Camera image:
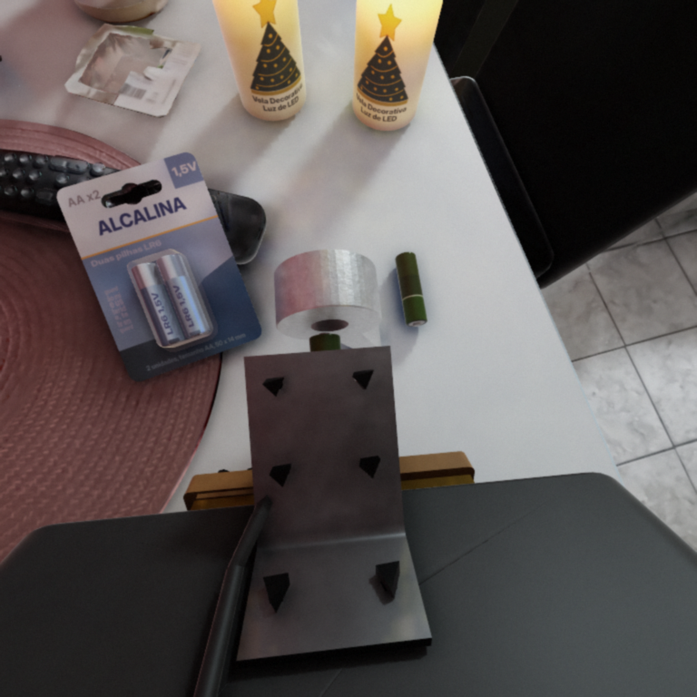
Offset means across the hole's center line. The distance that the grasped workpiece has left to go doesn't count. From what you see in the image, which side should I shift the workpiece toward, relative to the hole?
The right
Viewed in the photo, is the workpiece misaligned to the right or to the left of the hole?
Left
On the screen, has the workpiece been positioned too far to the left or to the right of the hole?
It has been positioned too far to the left.
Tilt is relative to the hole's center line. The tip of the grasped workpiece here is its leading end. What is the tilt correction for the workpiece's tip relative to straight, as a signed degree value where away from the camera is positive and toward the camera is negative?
+6°
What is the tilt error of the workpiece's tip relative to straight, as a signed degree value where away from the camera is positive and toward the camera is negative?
-6°
